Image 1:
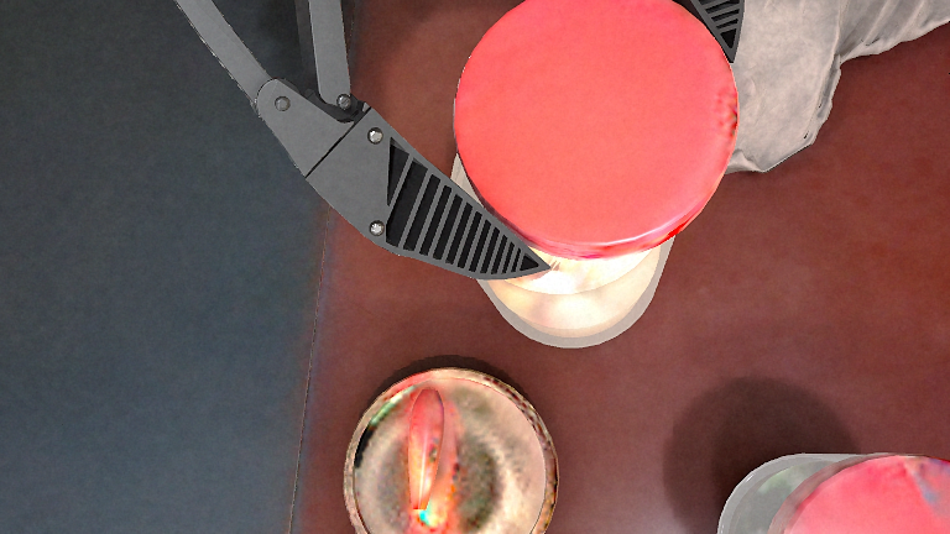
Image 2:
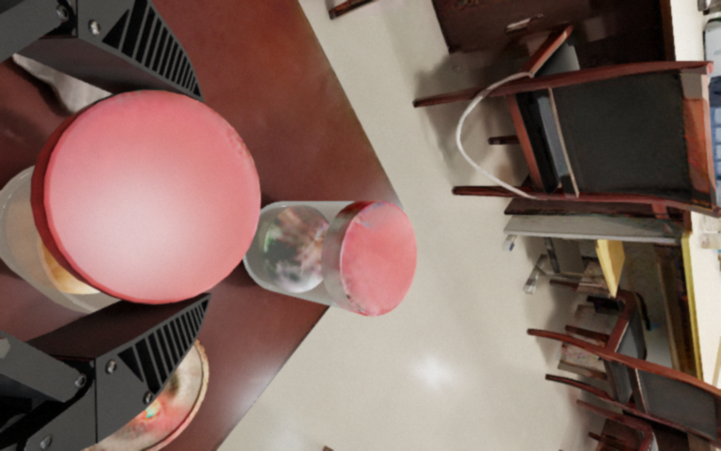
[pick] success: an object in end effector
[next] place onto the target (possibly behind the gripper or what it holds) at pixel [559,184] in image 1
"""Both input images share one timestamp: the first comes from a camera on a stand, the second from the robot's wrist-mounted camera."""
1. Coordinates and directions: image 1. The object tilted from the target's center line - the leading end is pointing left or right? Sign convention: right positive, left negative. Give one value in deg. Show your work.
Leading end at (592, 130)
10 mm back along its center line: (592, 117)
If it were straight, that would be at (592, 116)
The difference has a component of 0.3 px right
At about 3.9 px/mm, that's 0.3 / 3.9 = 0.1 mm
Its back end leans asin(0.1 / 10) = 1° that way, so its leading end points left
=> -1
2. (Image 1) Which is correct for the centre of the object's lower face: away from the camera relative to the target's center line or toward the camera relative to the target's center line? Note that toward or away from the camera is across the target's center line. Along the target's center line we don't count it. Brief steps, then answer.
Image 1: leading end at (592, 130), target at (559, 184)
Image 2: leading end at (152, 198), target at (137, 233)
Let g be the gap along the axis, d the offset away from image 1's camera, and s the offset to the right in image 1
s ≈ 10.3 mm
In image 1 it looks 13.0 mm out along the axis: 0.31 g + 0.95 d - 0.06 s = 13.0
In image 2 it looks 2.8 mm out along the axis: 0.31 g - 0.8 d + 0.5 s = 2.8
Solving: g = 16.0 mm, d = 9.1 mm
=> away
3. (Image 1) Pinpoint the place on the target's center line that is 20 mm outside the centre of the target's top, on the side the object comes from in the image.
(556, 161)
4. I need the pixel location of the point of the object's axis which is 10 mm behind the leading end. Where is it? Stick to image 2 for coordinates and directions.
(164, 198)
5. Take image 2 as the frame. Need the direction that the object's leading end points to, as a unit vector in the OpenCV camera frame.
[-0.72, -0.05, 0.69]
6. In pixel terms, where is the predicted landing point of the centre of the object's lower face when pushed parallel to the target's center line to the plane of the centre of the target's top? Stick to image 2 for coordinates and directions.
(137, 198)
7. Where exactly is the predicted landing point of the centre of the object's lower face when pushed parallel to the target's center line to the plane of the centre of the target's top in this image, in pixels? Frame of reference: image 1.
(593, 151)
